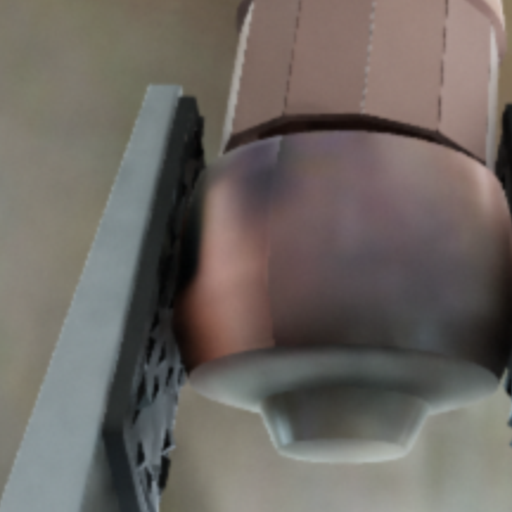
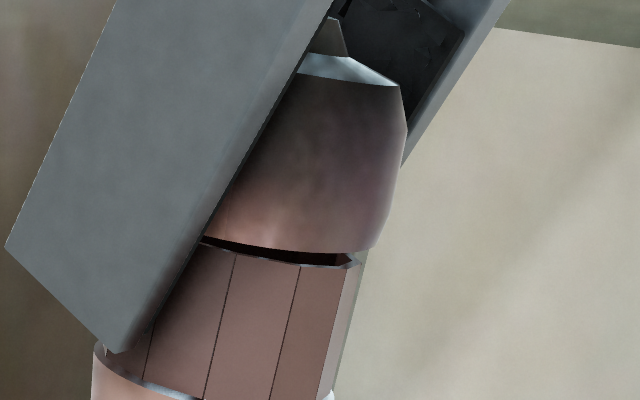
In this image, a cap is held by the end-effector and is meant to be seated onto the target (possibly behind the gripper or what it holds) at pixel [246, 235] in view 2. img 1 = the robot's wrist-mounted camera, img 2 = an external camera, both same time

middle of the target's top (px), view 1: [357, 181]
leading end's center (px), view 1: [350, 202]
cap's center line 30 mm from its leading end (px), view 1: [343, 447]
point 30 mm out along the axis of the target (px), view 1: [331, 420]
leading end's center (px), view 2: [249, 216]
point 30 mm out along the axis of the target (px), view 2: [292, 34]
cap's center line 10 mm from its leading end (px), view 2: [262, 149]
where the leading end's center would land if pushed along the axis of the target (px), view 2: [245, 234]
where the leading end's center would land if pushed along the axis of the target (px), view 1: [353, 182]

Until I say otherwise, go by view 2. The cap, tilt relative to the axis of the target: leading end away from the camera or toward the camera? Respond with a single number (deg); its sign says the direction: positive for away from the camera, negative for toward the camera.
3

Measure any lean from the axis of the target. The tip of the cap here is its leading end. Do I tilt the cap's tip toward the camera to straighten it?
Yes.

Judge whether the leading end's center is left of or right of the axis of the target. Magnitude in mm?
left, 0.1 mm

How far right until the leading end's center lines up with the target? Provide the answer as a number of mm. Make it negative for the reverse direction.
0.1

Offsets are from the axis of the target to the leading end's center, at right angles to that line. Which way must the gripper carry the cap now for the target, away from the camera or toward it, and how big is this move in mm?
Toward the camera, 0.6 mm.

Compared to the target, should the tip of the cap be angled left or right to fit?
Left.

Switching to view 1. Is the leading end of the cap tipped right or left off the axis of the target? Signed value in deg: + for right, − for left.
-4

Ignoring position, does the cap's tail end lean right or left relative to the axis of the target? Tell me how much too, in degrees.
right, 4°

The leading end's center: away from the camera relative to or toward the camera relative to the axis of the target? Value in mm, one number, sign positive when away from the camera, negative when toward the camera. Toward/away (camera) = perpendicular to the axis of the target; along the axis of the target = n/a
0.4
